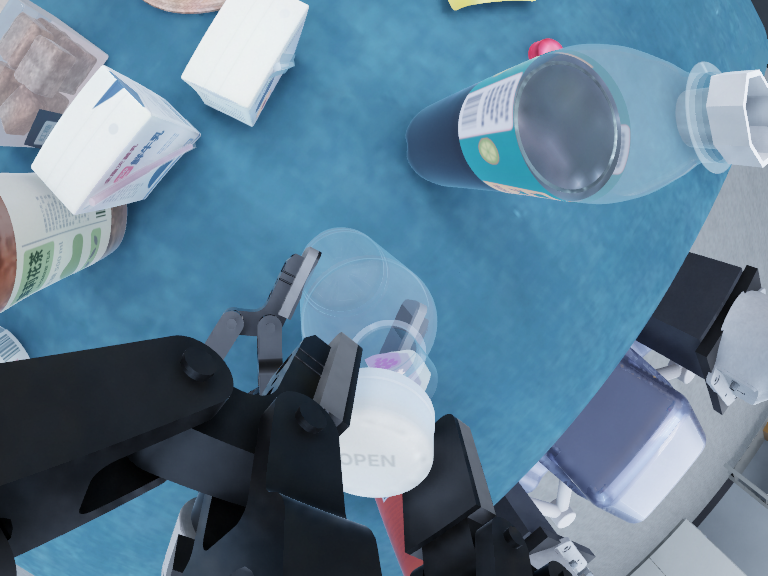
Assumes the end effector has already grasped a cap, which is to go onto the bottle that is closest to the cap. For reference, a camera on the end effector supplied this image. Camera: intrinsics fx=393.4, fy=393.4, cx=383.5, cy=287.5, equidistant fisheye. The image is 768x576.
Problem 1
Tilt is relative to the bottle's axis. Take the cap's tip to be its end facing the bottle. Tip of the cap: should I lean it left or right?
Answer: Left.

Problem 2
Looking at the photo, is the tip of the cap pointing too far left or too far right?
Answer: It's pointing too far right.

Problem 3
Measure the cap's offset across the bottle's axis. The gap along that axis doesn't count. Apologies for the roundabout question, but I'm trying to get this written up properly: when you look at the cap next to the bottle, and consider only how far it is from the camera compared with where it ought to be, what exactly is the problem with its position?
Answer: It's too close to the camera

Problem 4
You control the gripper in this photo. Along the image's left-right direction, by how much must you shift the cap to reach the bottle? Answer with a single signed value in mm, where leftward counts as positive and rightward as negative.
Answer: -11 mm
